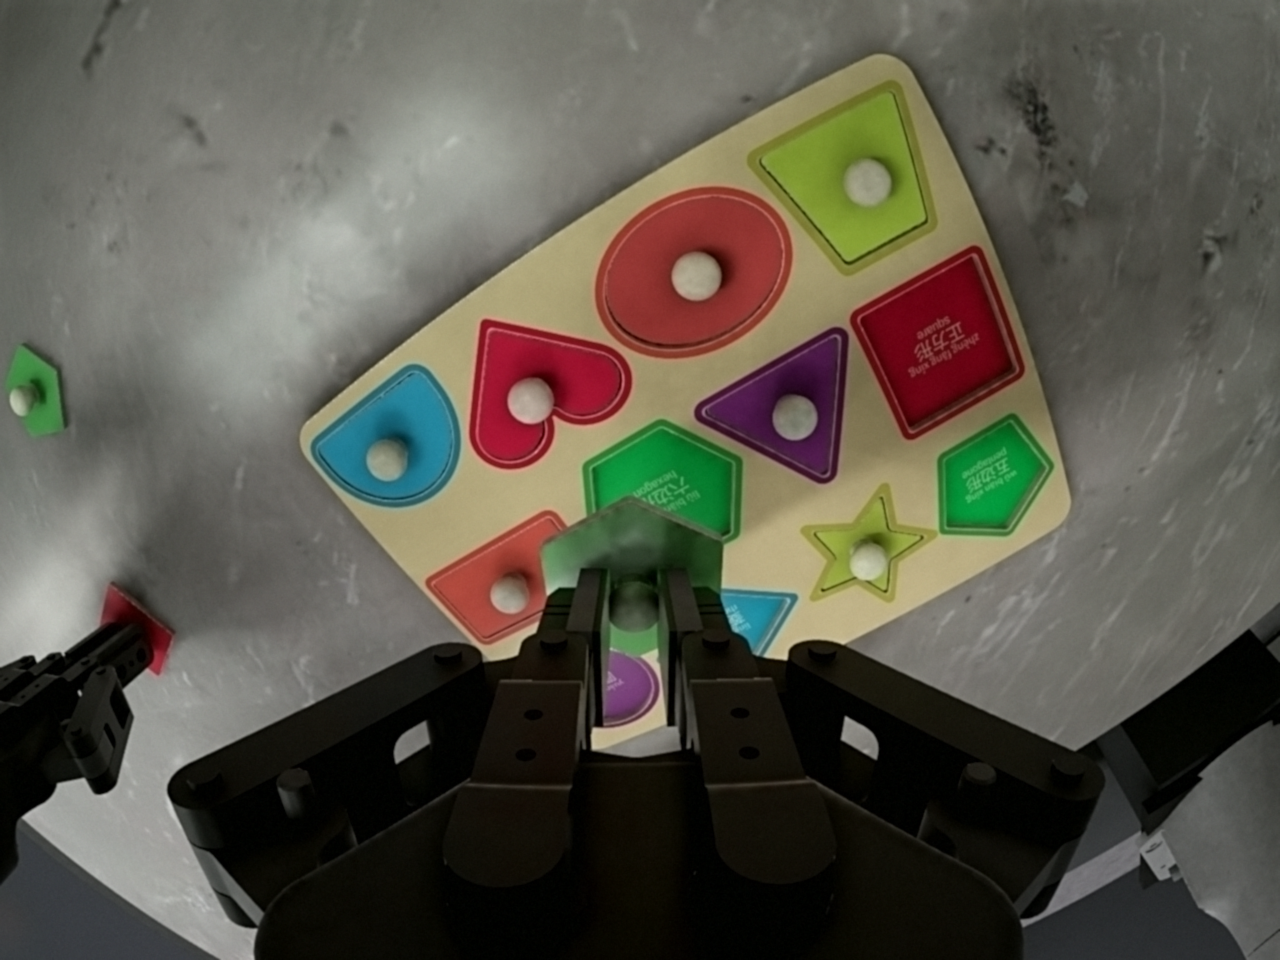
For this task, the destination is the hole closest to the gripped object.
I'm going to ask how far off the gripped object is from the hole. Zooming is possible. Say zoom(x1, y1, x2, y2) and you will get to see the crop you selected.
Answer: zoom(440, 330, 830, 720)
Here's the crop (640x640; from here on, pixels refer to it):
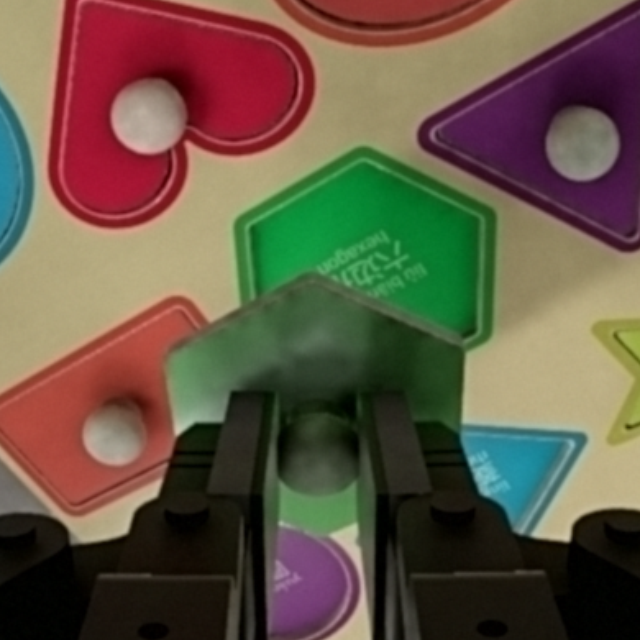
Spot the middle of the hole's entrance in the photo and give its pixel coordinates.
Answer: (367, 281)
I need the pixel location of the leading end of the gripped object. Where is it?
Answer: (317, 408)
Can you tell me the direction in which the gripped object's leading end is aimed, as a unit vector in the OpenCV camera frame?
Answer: [-0.02, -0.51, 0.86]
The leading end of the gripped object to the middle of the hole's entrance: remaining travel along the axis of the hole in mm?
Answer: 50.3 mm
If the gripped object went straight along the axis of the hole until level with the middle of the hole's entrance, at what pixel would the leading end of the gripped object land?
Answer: (320, 254)
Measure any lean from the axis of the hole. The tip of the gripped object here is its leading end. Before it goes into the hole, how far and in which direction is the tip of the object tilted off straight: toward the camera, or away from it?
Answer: 3° toward the camera
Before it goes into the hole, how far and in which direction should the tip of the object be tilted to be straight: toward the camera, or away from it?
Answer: 3° away from the camera
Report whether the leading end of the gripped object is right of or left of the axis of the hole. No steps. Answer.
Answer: Left
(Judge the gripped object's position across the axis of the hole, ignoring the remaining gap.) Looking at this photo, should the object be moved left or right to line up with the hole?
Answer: It should be moved right.
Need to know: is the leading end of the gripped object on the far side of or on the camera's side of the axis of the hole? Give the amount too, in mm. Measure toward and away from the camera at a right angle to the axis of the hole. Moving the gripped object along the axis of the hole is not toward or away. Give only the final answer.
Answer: Camera's side, 6.1 mm
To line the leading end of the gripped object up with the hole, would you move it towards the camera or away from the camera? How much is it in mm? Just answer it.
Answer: Away, 6.1 mm
